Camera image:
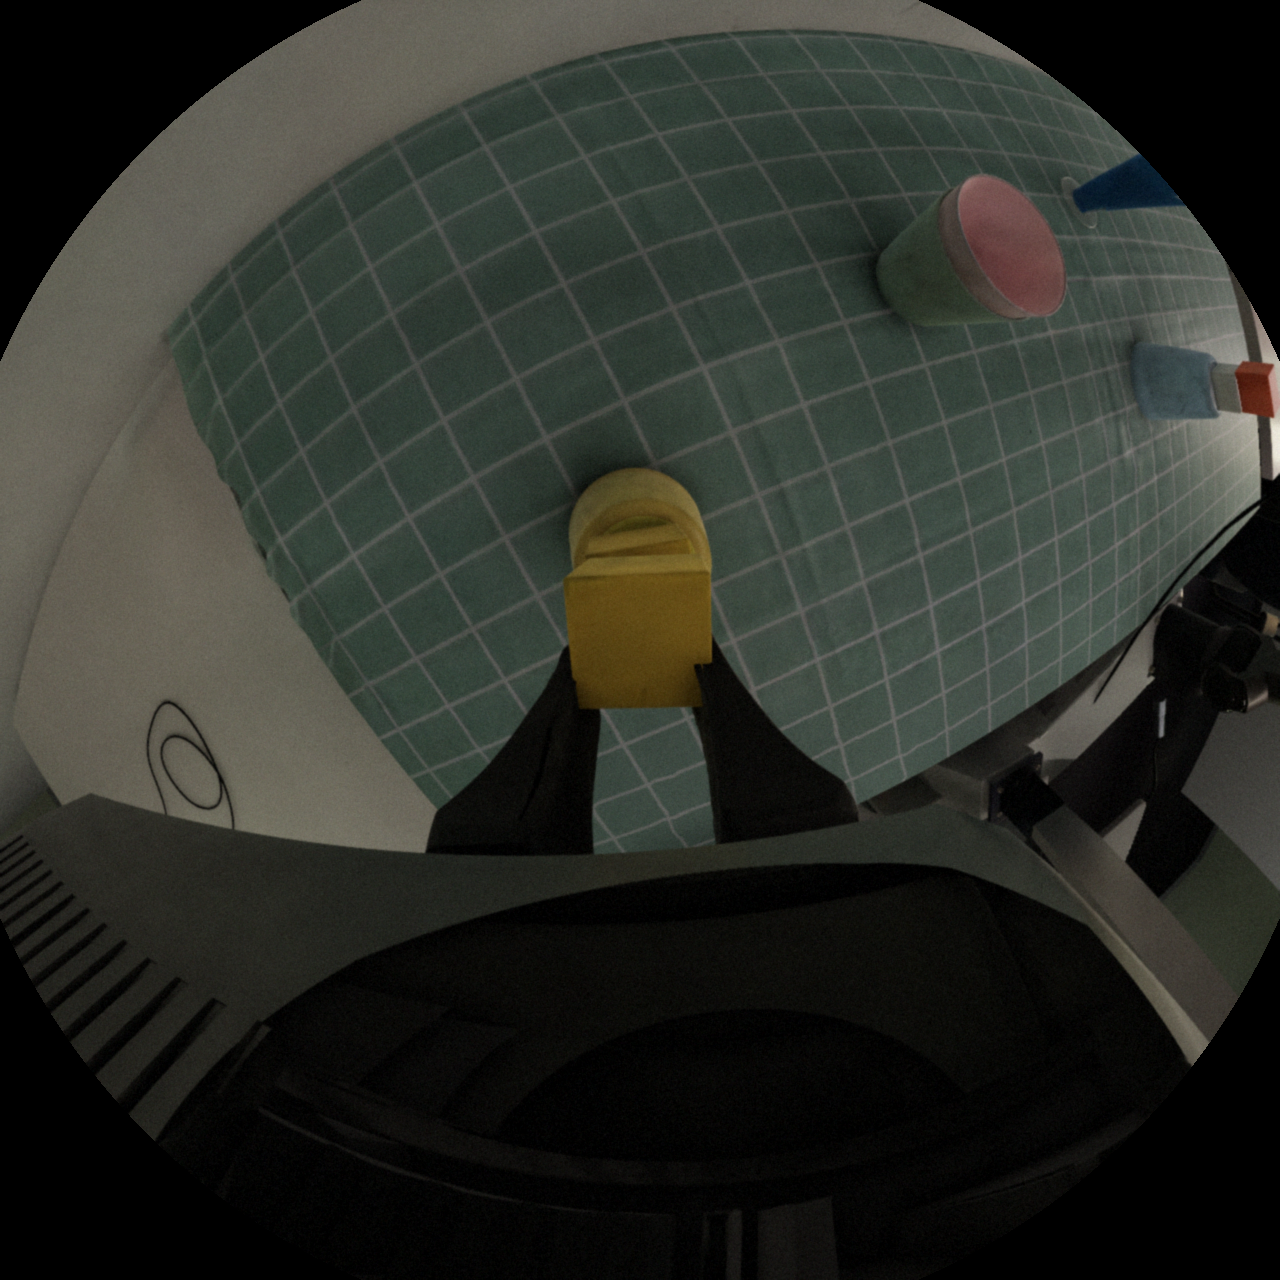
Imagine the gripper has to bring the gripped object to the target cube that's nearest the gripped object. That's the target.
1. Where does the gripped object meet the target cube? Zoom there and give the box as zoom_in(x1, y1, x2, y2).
zoom_in(510, 470, 720, 680)
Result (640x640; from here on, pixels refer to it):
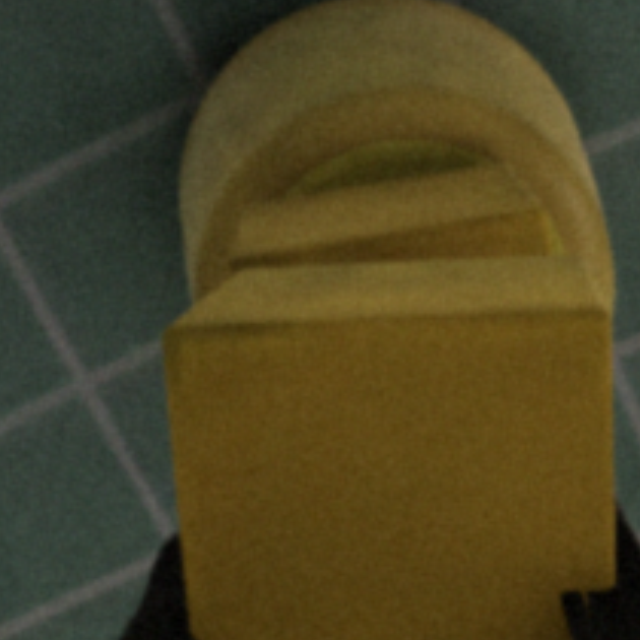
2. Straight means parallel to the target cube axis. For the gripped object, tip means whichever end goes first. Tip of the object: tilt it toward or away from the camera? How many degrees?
Toward, 6°
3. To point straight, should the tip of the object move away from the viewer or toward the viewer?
toward
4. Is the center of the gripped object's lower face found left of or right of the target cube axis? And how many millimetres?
0 mm
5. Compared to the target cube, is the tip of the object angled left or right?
Right.
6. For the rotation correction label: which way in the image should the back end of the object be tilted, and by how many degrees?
Right, 5°
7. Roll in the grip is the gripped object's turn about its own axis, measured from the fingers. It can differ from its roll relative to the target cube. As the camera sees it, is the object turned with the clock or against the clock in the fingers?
with
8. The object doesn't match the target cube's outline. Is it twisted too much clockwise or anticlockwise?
clockwise
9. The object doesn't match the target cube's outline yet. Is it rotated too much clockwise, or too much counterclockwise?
It's rotated too much clockwise.
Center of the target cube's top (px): (411, 384)
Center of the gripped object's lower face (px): (417, 427)
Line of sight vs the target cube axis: 17°
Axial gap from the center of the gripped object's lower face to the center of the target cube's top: 13 mm
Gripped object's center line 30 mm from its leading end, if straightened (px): (438, 545)
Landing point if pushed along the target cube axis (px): (410, 388)
